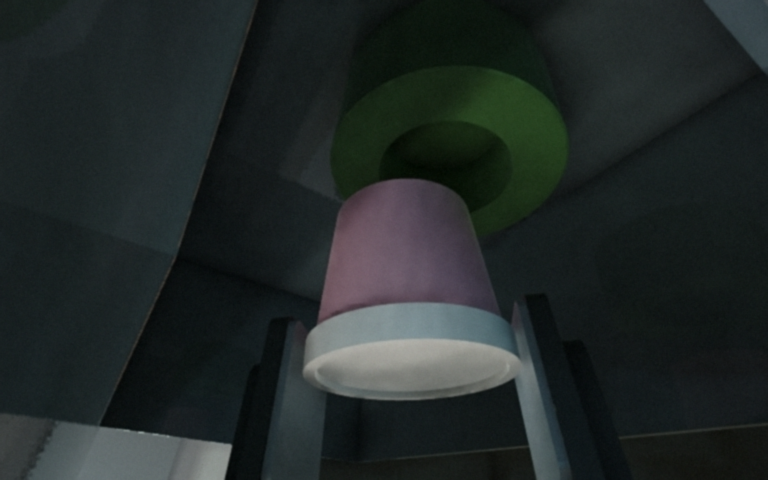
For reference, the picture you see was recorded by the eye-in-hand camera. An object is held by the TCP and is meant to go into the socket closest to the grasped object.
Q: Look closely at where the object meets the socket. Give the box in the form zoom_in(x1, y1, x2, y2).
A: zoom_in(290, 70, 670, 450)
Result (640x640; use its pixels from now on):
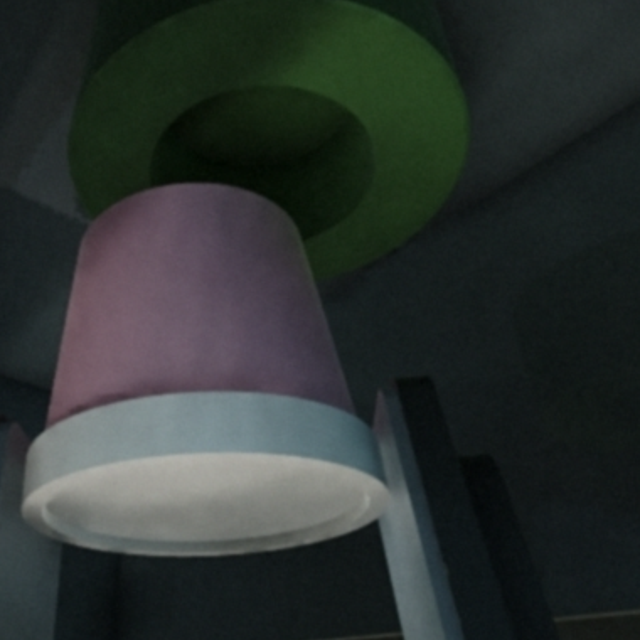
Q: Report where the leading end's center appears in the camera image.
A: (189, 259)
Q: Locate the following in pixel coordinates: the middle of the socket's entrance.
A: (259, 177)
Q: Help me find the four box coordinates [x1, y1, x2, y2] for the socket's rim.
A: [149, 85, 375, 247]
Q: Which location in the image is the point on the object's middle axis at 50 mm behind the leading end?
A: (204, 516)
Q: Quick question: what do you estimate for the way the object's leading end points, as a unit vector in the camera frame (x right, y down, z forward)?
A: [-0.02, -0.82, 0.57]
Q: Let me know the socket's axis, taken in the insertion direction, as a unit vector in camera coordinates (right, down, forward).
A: [0.07, -0.81, 0.58]
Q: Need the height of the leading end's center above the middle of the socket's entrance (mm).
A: 27 mm
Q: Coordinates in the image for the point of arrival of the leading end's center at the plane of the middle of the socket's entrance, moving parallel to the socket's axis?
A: (194, 165)
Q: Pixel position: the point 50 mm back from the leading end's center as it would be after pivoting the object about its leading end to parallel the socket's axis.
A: (177, 514)
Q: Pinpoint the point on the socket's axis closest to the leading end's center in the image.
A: (263, 272)
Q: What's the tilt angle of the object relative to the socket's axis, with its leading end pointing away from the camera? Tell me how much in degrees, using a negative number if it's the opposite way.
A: -1
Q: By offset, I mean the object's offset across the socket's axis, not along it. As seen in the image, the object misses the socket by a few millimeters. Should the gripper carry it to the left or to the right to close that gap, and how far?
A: To the right, 15 mm
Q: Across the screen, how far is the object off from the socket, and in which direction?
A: 15 mm to the left
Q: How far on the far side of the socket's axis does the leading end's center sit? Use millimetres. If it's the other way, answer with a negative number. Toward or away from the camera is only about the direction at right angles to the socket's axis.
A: -4
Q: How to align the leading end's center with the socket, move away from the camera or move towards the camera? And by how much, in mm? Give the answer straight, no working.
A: Away, 4 mm
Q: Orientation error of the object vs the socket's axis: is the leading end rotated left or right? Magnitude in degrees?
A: Left, 5°
